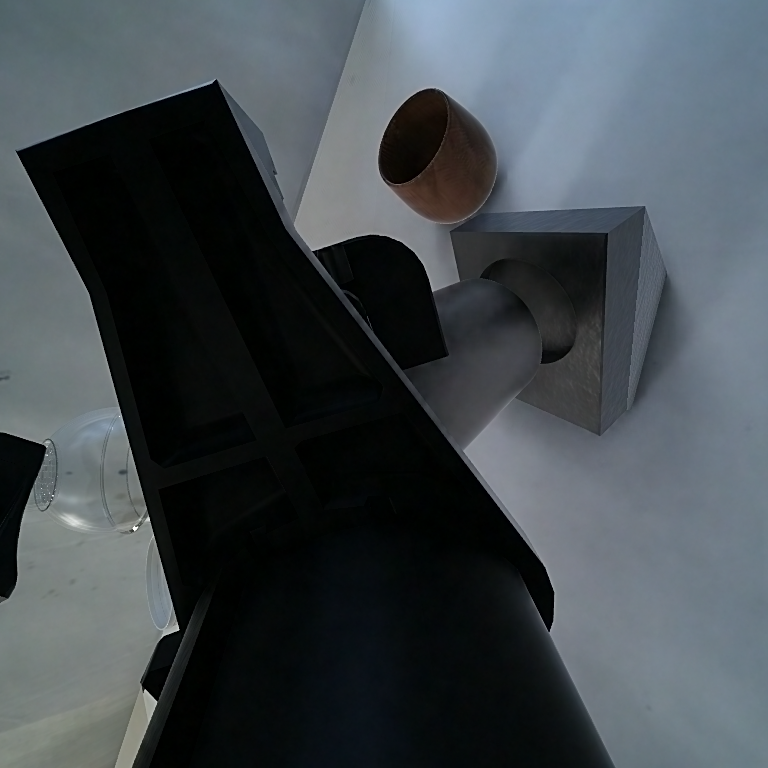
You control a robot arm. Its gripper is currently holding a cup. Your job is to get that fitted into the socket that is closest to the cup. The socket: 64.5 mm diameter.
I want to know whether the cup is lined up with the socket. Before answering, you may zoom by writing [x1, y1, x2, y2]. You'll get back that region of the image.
[370, 160, 680, 470]
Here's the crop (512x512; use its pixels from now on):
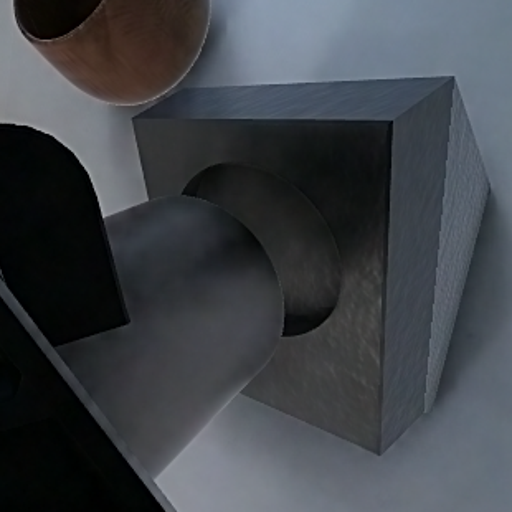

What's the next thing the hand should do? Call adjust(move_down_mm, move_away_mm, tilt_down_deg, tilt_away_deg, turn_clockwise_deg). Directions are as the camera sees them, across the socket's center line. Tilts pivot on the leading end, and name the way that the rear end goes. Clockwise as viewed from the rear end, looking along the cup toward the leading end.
adjust(1.3, 4.8, 2, 10, 0)
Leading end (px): (192, 292)
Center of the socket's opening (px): (249, 255)
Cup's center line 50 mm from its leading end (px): (79, 365)
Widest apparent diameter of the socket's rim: 194 px
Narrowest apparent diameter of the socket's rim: 141 px
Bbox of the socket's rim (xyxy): [175, 162, 341, 336]
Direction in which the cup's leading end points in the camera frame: [0.75, -0.46, 0.47]
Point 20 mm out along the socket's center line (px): (208, 285)
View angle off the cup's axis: 44°
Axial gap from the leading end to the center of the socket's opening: 30.0 mm
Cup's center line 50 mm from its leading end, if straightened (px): (72, 380)
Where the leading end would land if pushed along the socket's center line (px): (255, 245)
